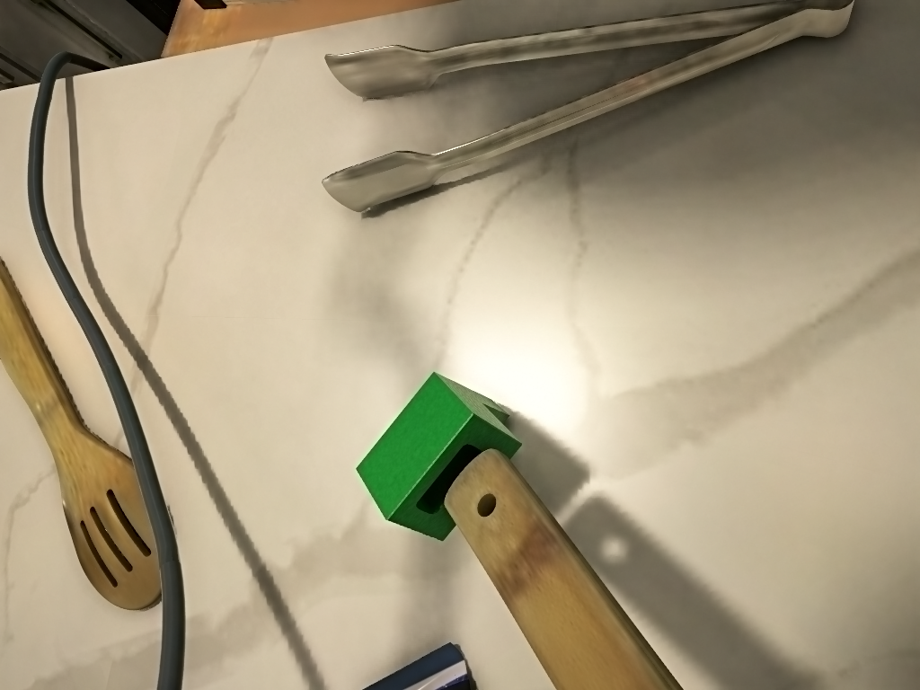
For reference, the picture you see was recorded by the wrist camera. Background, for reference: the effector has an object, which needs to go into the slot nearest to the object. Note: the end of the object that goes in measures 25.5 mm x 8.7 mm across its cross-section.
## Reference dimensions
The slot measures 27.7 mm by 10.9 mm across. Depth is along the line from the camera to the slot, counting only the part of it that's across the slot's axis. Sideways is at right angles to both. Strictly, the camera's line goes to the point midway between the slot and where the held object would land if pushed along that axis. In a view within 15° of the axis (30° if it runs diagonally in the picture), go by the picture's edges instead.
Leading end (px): (469, 473)
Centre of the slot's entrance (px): (450, 479)
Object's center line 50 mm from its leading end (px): (546, 585)
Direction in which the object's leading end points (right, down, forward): [-0.39, -0.41, 0.82]
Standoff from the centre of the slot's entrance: 2.6 mm
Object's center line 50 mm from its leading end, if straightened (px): (561, 585)
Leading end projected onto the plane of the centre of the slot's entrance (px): (465, 469)

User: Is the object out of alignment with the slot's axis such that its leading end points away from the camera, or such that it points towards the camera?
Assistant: Away

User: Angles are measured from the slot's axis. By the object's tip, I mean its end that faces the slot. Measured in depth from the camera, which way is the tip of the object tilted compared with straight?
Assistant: Away from the camera

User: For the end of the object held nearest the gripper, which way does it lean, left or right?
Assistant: left

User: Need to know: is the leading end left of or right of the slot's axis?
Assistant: Right
